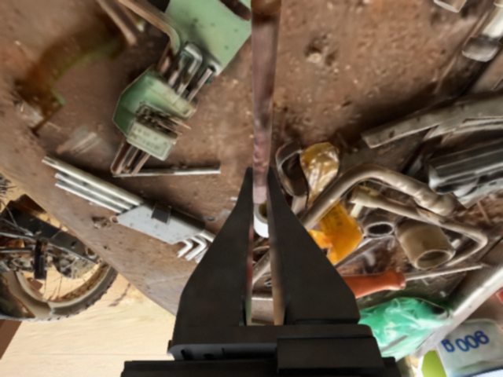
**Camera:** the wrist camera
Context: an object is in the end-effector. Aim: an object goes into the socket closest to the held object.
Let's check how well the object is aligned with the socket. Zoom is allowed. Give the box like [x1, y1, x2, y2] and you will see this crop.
[210, 150, 310, 250]
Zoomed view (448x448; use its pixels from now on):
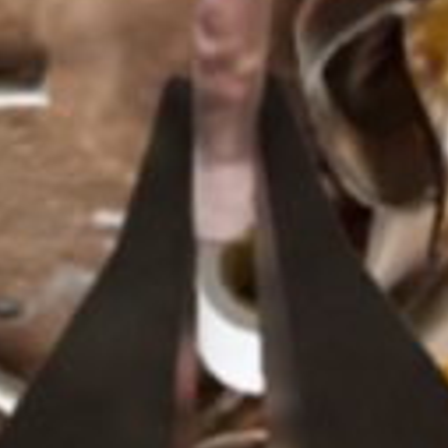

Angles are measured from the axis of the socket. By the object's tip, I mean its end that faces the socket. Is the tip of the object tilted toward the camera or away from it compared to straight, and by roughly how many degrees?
Toward the camera, 4°

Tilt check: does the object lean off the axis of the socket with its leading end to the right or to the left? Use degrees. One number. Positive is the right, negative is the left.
0

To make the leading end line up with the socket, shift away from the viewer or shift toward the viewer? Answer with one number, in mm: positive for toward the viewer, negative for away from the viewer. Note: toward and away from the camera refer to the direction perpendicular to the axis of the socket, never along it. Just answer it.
-5.4

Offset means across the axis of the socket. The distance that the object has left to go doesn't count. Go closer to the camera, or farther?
Farther.

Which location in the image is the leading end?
(220, 219)

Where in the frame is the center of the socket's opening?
(267, 267)

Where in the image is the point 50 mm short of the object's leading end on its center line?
(227, 22)

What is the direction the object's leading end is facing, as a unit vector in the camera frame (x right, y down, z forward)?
[0.01, 0.42, 0.91]

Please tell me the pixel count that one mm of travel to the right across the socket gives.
6.2

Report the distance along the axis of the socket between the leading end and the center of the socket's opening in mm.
37.4 mm

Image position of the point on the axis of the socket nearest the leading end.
(280, 187)

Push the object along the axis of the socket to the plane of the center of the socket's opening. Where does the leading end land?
(217, 294)

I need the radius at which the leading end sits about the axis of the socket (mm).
9.3 mm
